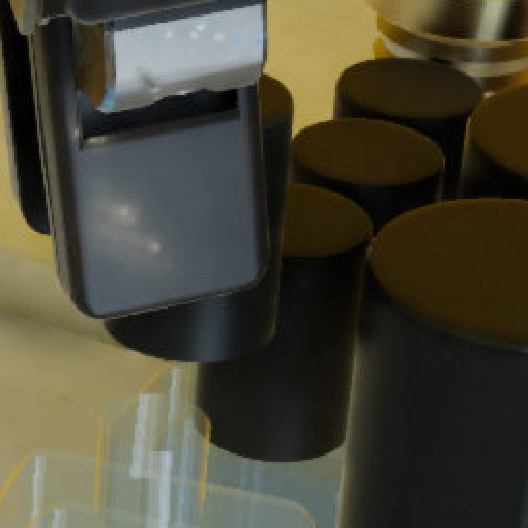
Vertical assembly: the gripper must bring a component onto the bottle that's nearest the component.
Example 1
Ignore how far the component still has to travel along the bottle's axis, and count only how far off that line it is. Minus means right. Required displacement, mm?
3 mm
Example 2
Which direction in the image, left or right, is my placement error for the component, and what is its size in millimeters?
Right, 3 mm
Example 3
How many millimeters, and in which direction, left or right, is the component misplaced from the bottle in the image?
3 mm, right
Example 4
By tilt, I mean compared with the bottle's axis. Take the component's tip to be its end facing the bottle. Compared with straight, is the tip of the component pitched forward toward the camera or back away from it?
The tip is pitched forward toward the camera.
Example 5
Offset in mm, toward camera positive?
-2 mm
